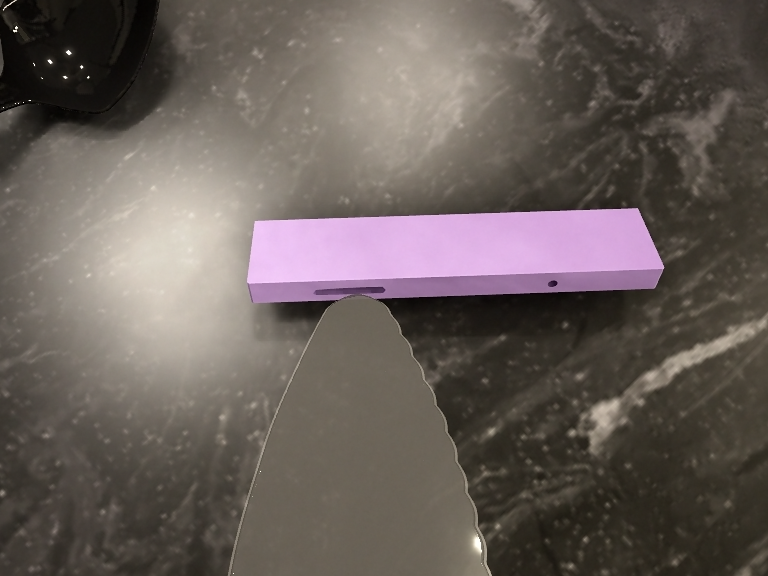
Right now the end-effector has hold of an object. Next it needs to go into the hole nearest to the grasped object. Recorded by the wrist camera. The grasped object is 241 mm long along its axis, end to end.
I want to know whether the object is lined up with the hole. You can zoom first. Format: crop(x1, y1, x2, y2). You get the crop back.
crop(240, 220, 540, 520)
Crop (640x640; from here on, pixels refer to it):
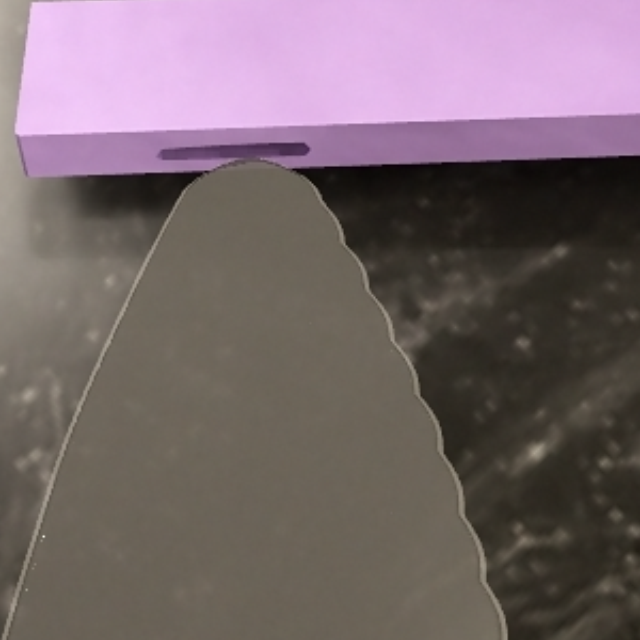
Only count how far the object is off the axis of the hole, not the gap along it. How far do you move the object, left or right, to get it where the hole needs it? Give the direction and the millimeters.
2 mm left
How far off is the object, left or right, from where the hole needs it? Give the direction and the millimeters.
2 mm right
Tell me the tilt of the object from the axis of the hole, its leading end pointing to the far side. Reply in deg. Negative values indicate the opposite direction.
0
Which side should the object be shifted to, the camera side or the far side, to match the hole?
The far side, 9 mm.
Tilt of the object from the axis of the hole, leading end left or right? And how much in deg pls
0°
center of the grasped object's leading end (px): x=248, y=157
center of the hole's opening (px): x=233, y=151
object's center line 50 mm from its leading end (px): x=252, y=459
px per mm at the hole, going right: 6.4
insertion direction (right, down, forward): [-0.04, -0.74, 0.67]
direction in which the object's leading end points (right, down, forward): [-0.04, -0.75, 0.66]
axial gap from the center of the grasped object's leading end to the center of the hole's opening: 9 mm
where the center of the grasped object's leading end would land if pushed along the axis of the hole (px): x=247, y=114
